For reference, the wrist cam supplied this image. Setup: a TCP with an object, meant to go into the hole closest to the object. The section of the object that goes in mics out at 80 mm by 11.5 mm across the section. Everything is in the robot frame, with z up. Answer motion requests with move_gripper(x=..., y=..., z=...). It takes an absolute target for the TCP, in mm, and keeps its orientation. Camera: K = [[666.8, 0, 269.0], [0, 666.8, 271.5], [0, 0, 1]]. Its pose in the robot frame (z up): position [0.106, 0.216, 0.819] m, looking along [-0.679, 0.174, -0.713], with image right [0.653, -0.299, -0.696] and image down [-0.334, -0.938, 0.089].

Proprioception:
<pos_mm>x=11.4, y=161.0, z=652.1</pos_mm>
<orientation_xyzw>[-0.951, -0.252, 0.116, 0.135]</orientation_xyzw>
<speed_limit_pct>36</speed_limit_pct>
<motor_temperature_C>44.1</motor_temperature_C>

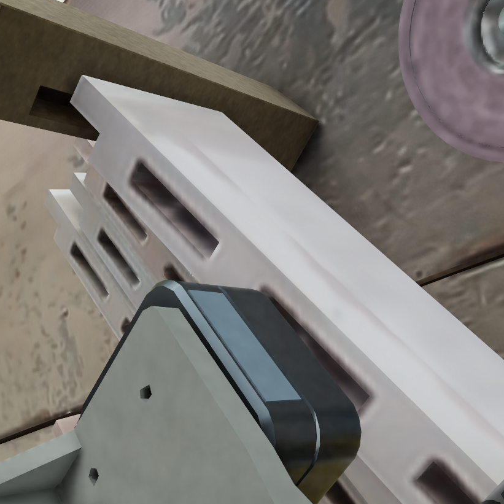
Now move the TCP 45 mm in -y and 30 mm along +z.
move_gripper(x=11.4, y=116.0, z=682.1)
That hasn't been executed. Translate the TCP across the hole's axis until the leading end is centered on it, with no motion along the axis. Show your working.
Now at x=11.4, y=161.0, z=652.1
Move by x=-10.2, y=-6.9, z=7.4
x: 11.4 - 10.2 = 1.2
y: 161.0 - 6.9 = 154.1
z: 652.1 + 7.4 = 659.5
=> move_gripper(x=1.2, y=154.1, z=659.5)
